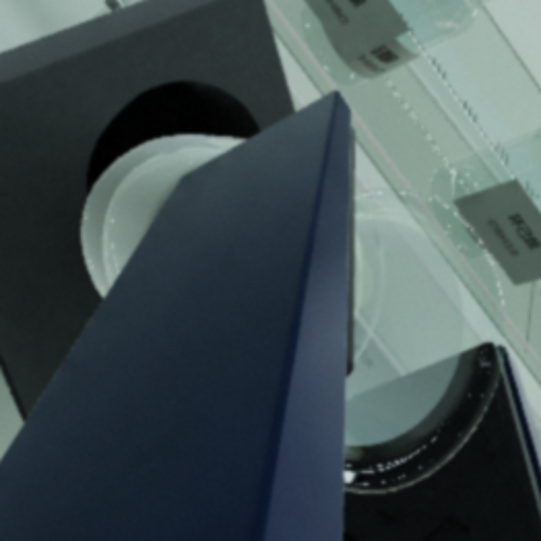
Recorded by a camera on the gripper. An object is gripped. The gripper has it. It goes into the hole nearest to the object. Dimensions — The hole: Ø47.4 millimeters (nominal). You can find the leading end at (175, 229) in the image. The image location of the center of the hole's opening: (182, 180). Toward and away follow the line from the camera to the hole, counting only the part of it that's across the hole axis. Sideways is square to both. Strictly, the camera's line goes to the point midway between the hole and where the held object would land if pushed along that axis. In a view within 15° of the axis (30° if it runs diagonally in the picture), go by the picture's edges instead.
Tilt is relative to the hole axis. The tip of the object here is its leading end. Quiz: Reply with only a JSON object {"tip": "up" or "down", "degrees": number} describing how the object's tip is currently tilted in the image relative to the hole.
{"tip": "down", "degrees": 3}
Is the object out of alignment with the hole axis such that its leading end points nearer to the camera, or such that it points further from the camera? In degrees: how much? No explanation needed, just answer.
Further, 11°
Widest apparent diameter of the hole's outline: 202 px
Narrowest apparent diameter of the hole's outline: 174 px
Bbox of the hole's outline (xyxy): [87, 81, 268, 278]
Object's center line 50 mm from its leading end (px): (258, 274)
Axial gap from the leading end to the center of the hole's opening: 6 mm
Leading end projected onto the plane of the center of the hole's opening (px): (165, 223)
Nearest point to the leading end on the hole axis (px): (192, 185)
